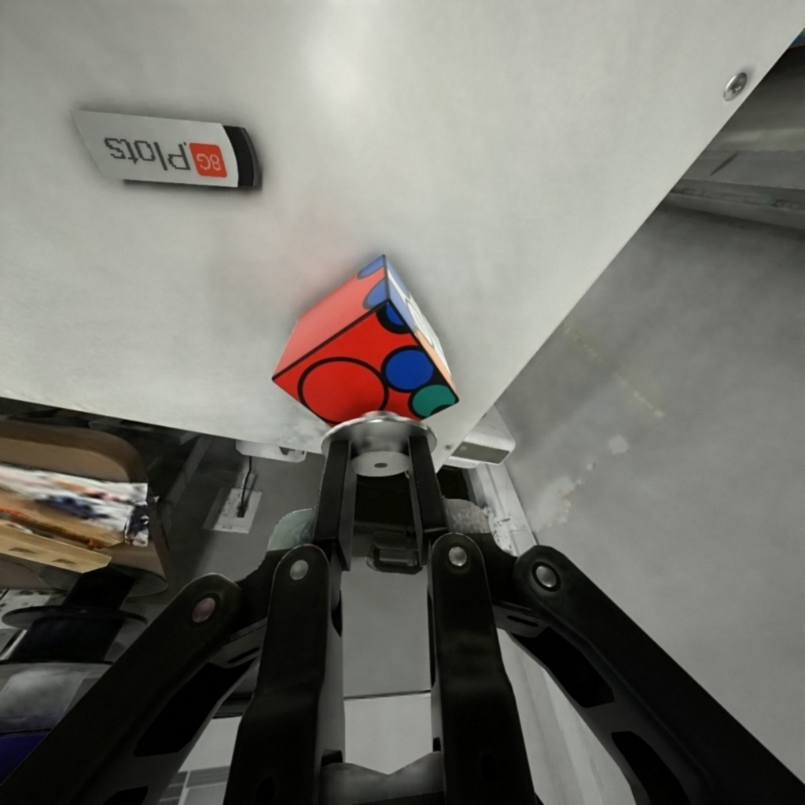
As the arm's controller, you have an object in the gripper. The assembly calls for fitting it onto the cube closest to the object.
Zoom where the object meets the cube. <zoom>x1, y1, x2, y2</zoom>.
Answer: <zoom>210, 230, 550, 570</zoom>
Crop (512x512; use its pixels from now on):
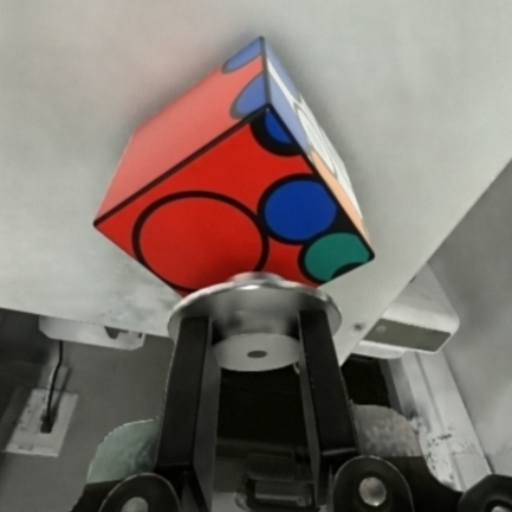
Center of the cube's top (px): (243, 244)
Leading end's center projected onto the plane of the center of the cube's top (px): (254, 265)
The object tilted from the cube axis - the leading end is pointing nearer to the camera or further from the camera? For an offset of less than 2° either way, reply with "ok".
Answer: Nearer
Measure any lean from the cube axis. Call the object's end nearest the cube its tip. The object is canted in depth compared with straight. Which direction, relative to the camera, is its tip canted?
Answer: Toward the camera
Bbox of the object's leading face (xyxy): [218, 271, 291, 307]
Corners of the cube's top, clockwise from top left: (88, 226), (269, 102), (378, 260), (226, 334)
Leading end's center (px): (254, 290)
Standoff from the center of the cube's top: 9.9 mm
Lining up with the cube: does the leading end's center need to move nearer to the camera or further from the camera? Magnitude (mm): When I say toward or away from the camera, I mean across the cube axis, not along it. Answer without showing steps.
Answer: Nearer, 8.1 mm
